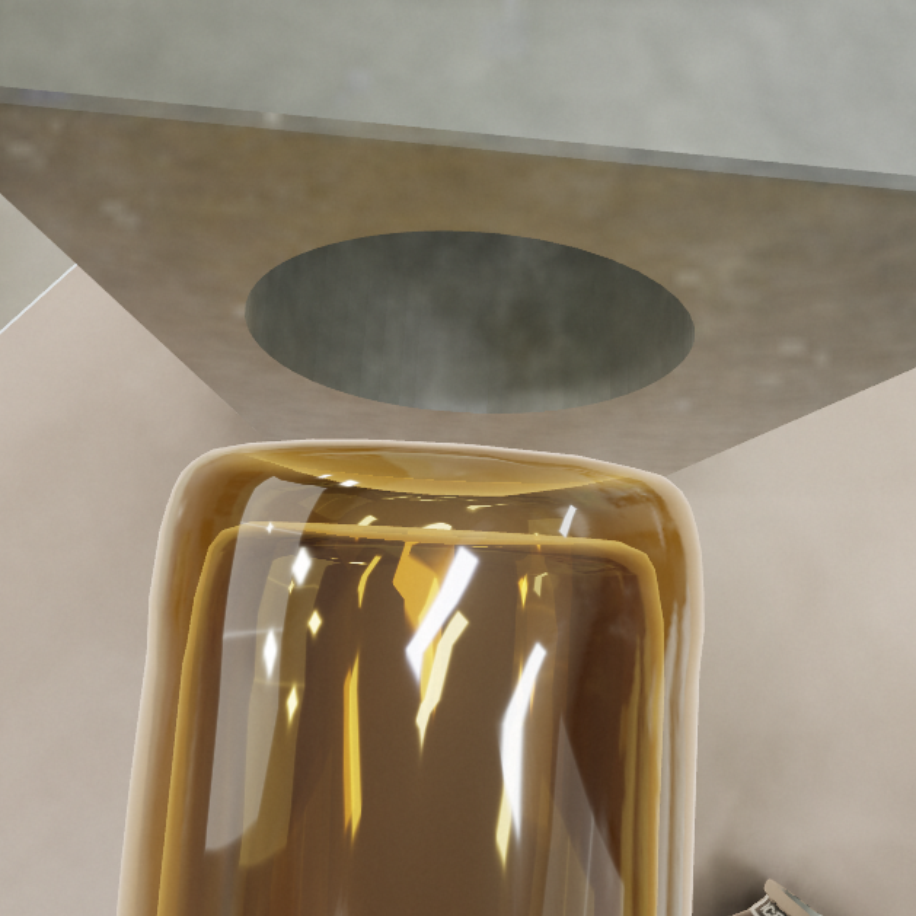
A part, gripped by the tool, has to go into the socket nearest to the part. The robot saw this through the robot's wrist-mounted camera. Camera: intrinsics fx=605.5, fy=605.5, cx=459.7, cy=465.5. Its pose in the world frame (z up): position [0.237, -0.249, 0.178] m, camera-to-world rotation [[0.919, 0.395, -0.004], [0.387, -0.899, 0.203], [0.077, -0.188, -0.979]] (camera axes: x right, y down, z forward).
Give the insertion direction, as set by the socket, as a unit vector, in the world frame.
[-0.34, 0.94, 0.00]

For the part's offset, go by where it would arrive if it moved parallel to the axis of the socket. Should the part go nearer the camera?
No

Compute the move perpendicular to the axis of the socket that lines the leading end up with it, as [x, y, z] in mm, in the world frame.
[2.7, 1.0, -9.1]

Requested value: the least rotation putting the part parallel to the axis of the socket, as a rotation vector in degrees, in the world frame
[-5, -2, 0]

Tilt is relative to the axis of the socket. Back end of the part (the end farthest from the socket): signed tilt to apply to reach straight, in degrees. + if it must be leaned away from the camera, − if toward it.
-6°

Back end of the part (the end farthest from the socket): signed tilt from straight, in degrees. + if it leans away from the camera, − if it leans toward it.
6°

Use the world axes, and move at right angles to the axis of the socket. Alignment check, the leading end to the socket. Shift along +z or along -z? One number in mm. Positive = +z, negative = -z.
-9

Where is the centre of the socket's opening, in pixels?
[466, 353]

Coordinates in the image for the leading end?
[438, 466]

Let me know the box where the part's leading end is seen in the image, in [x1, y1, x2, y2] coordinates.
[198, 429, 676, 485]

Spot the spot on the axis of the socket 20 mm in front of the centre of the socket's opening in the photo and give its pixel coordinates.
[457, 508]

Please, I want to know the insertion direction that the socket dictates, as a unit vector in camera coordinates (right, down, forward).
[0.06, -0.98, 0.19]

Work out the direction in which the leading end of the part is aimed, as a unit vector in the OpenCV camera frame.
[0.06, -0.99, 0.09]

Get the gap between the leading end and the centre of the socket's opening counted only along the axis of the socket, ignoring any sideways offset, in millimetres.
17

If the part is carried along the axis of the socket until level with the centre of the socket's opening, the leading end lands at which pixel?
[448, 321]
